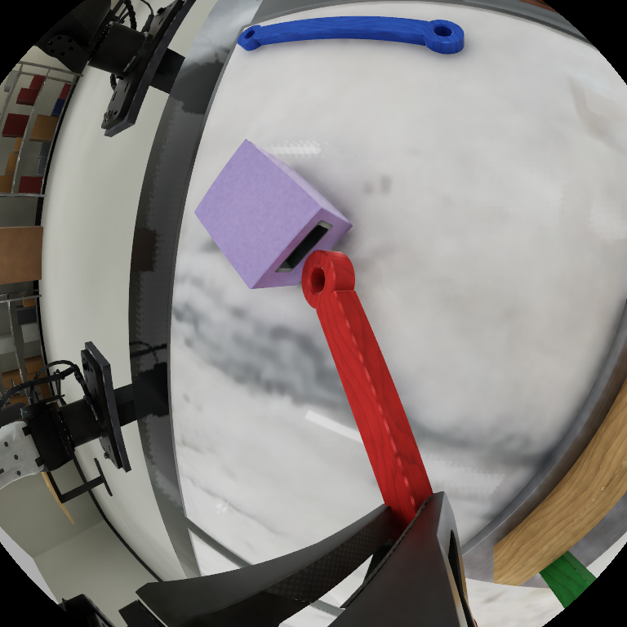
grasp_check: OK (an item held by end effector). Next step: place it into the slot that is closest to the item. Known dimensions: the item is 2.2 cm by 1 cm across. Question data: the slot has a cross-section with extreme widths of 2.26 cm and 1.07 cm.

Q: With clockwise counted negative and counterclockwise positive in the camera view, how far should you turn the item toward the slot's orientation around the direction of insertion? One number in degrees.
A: -24°
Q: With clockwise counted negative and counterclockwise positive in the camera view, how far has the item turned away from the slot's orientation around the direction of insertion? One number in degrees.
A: +24°
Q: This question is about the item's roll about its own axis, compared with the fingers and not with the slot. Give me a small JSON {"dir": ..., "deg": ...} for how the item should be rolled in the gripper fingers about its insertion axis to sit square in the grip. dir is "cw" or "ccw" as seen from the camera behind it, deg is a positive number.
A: {"dir": "cw", "deg": 25}
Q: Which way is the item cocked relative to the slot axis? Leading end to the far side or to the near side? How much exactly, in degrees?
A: 16° to the far side
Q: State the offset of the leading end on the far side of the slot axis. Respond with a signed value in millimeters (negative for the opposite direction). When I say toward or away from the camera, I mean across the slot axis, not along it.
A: 3.5
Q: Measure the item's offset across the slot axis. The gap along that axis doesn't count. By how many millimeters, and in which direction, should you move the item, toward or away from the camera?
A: 3.5 mm toward the camera
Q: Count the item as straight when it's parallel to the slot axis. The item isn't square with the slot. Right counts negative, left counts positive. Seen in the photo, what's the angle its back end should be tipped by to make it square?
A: -16°
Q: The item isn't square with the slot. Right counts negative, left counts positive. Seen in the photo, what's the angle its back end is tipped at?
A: 16°
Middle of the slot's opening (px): (304,248)
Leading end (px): (317,257)
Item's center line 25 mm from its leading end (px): (339,312)
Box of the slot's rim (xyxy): [279, 224, 328, 268]
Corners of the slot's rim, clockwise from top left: (317,224), (328,229), (292,268), (279,268)
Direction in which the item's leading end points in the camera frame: [-0.31, -0.87, 0.38]
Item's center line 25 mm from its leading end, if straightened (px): (359,304)
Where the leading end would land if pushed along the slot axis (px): (309,248)
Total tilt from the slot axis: 22°
